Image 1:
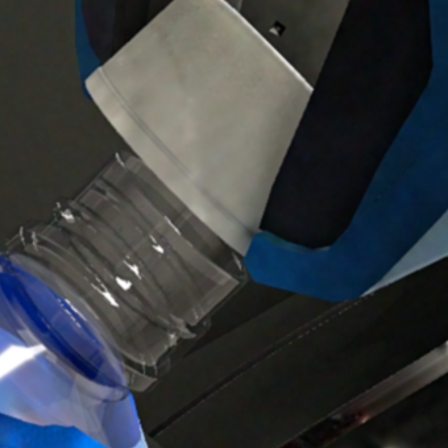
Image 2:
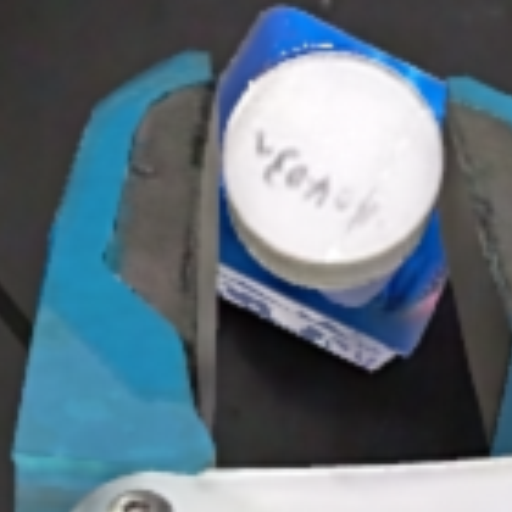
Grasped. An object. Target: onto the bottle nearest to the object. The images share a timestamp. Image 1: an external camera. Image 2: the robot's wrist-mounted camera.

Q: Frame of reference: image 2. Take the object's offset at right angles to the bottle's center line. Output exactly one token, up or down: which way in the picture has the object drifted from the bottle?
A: down
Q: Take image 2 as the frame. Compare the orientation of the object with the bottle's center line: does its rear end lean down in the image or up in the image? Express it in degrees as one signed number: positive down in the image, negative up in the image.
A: -1.2
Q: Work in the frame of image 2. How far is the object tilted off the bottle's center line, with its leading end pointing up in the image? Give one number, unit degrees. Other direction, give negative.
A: -1.2
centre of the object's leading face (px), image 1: (174, 170)
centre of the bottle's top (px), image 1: (183, 211)
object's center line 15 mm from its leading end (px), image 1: (241, 106)
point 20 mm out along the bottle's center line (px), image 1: (264, 133)
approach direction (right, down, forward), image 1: [-0.70, 0.69, 0.17]
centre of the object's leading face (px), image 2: (330, 186)
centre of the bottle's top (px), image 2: (321, 117)
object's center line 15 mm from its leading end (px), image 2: (331, 167)
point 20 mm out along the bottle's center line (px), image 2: (322, 88)
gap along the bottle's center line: 0.58 cm
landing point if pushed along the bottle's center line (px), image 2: (330, 192)
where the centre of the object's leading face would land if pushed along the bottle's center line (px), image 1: (149, 195)
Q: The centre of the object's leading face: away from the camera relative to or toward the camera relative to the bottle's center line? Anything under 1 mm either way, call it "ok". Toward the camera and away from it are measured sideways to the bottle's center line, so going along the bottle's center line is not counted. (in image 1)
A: toward
